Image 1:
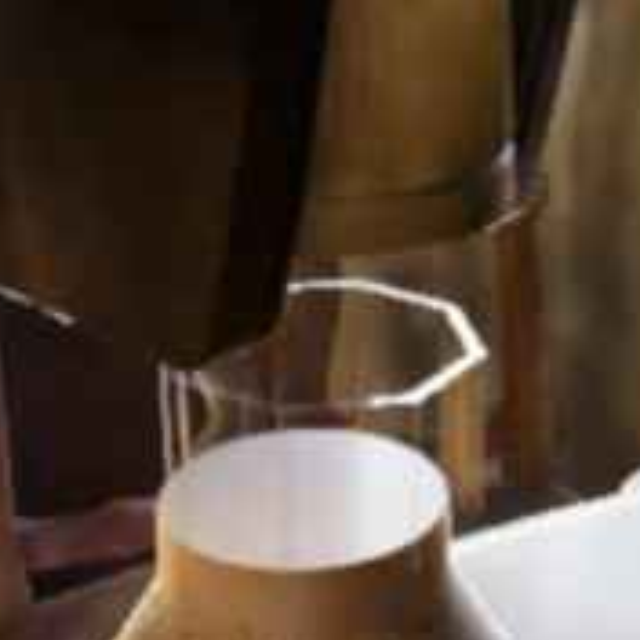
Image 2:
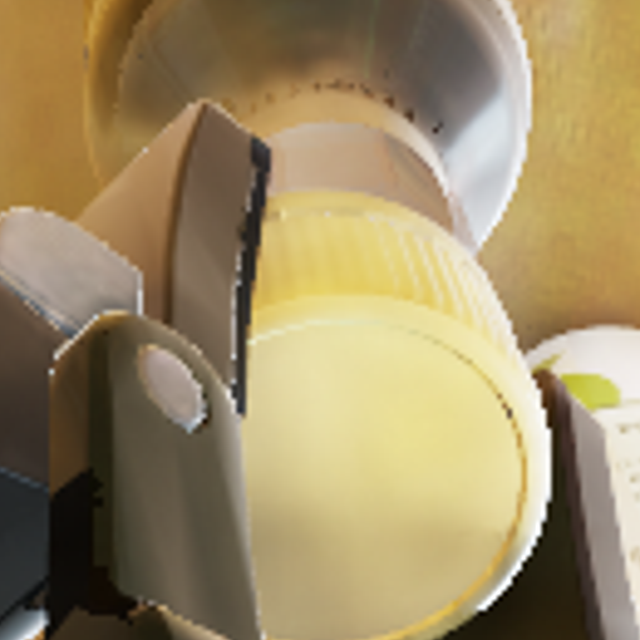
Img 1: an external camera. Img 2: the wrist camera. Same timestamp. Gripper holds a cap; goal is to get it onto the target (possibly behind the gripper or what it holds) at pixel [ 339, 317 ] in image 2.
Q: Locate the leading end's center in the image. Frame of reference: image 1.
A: (301,187)
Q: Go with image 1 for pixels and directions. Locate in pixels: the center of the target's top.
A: (322,339)
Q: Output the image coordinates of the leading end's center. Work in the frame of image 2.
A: (307,373)
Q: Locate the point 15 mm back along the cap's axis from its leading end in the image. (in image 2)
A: (324,461)
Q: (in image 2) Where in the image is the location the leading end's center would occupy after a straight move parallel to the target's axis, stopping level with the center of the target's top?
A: (297,299)
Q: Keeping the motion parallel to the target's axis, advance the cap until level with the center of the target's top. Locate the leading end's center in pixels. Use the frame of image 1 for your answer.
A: (305,359)
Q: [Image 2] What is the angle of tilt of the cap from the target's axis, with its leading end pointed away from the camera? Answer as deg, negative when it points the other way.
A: 0.3
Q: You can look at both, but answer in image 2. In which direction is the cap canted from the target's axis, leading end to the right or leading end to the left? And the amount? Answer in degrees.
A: 1.4° left
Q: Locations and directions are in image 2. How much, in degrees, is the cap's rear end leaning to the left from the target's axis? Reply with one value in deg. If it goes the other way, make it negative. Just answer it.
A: -1.4
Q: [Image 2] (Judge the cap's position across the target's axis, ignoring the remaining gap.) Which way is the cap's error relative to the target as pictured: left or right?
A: Left
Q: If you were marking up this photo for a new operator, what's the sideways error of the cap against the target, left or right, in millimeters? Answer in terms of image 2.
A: Left, 3.5 mm
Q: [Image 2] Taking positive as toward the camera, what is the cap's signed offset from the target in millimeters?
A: +2.5 mm
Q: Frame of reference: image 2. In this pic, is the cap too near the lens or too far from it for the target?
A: Too near
